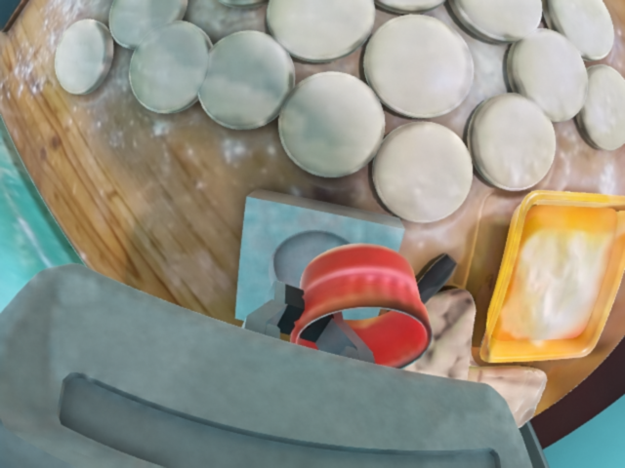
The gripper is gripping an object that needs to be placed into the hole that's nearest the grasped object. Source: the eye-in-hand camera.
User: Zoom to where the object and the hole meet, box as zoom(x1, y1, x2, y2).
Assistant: zoom(150, 80, 490, 420)
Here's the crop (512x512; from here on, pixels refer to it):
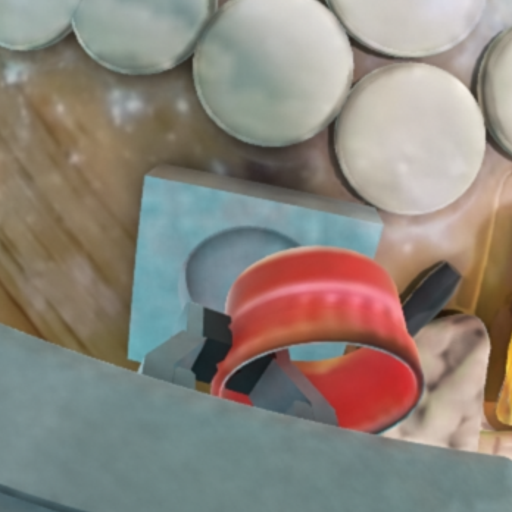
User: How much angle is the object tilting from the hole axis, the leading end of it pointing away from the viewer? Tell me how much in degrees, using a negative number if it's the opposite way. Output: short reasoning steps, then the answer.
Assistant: If it were straight, the object would be seen about 29° from end-on
It's seen about 48° from end-on
Its back end leans 48 - 29 = 19° away from the viewer, so its leading end points toward the viewer
Final answer: -19
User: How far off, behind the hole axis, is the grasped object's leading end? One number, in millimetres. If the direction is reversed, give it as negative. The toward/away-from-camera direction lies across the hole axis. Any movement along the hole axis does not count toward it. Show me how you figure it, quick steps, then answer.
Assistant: Leading end at x=312, y=311, hole at x=250, y=295
Gap along the axis ≈ 41.9 mm
Pushed straight in, it lands at x=311, y=266
Its miss has a component of 34.7 px toward the viewer
Scale that way ≈ 1.94 px/mm
Offset = 34.7 / 1.94 = 17.9 mm
Final answer: -17.9
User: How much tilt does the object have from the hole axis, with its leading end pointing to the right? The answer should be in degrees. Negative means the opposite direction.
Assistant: -5
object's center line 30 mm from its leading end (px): x=316, y=377
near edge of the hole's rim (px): x=255, y=226
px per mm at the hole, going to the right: 2.1
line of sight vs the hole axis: 28 degrees
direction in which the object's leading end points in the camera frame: [0.04, -0.62, 0.78]
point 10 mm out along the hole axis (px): x=247, y=305
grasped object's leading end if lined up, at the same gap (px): x=239, y=343
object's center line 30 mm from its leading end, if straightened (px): x=313, y=356
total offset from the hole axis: 32.1 mm
